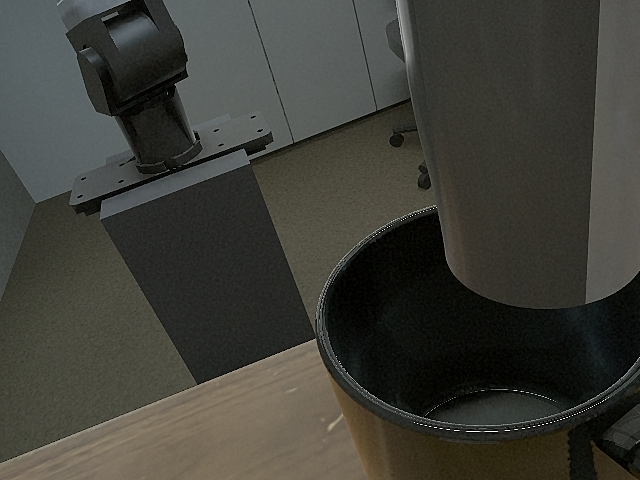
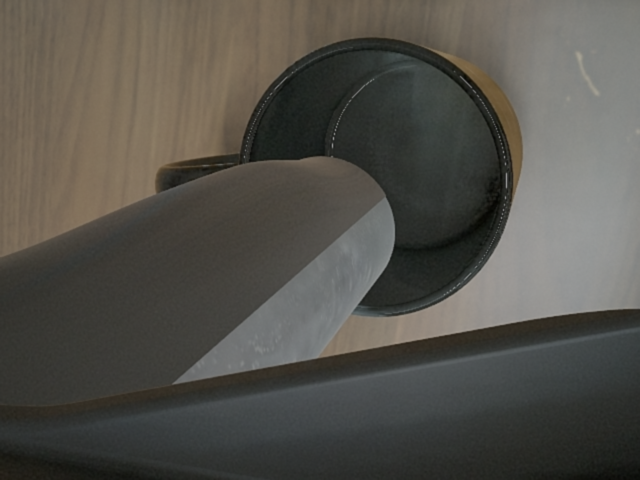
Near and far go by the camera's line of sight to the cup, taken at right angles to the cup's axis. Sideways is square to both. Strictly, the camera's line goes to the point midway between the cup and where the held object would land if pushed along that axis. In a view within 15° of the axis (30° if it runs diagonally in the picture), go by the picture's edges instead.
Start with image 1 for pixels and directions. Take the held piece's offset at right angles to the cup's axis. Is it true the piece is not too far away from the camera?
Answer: Yes
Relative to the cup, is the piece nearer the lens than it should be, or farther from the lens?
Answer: Nearer
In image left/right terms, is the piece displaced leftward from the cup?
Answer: No
